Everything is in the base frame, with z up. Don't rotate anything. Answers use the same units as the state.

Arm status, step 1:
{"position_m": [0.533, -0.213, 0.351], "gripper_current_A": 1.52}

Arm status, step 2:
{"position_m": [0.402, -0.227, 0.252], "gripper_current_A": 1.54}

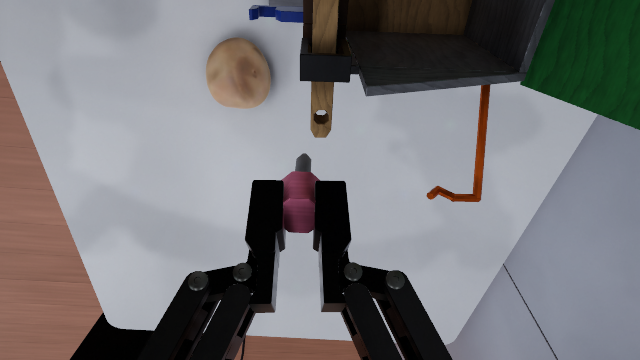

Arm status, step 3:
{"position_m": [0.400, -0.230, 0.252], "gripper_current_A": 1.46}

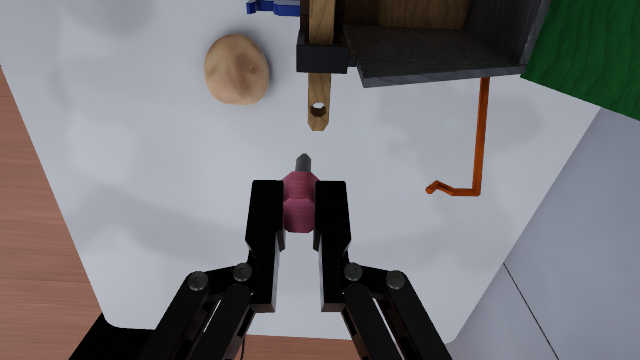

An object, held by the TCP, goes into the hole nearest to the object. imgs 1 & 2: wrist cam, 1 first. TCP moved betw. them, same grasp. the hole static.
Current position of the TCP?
[0.400, -0.230, 0.252]
